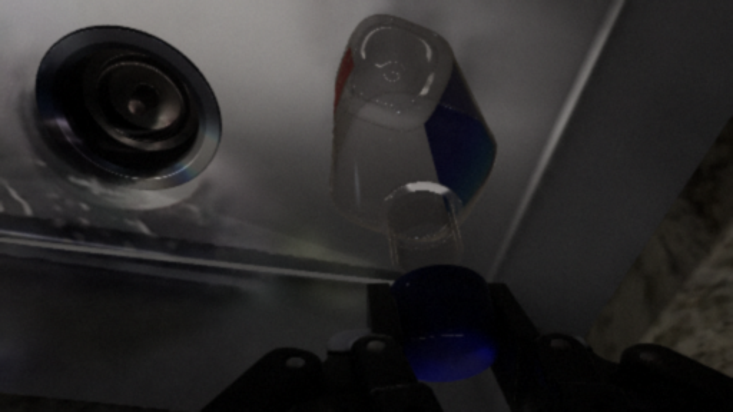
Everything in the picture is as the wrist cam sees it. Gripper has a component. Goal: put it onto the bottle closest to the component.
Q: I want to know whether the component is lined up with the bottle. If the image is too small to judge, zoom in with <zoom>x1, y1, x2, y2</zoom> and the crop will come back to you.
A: <zoom>330, 190, 550, 410</zoom>
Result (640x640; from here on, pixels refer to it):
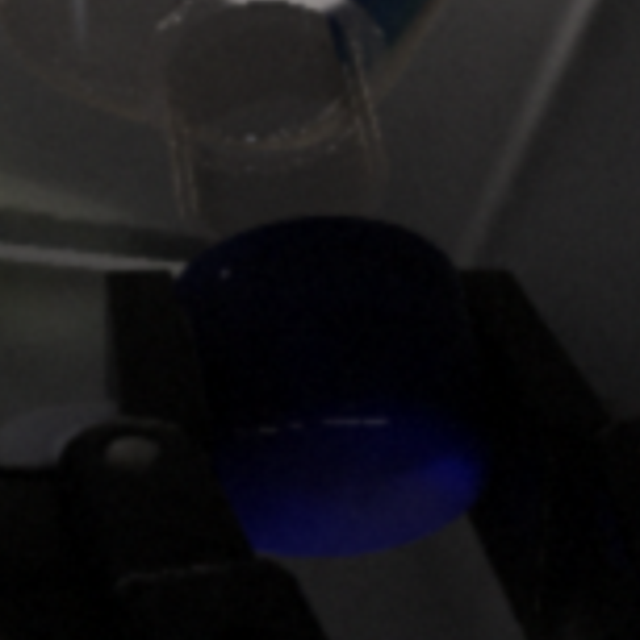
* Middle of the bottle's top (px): (280, 182)
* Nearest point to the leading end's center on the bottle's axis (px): (306, 319)
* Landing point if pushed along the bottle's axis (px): (285, 168)
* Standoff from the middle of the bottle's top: 23 mm
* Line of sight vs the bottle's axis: 41°
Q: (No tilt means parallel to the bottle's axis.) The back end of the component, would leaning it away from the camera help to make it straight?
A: No
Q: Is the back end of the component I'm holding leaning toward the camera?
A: No.
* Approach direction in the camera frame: [-0.03, -0.57, 0.82]
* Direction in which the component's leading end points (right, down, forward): [-0.02, -0.72, 0.70]
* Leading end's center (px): (311, 305)
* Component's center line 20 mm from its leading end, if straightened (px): (340, 454)
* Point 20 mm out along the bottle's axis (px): (303, 302)
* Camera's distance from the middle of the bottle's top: 18.4 cm
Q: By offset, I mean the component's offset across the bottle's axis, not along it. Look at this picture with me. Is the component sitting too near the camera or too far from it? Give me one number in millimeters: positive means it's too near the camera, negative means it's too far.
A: +2 mm
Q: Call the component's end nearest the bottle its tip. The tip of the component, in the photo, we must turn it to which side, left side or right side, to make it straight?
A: left
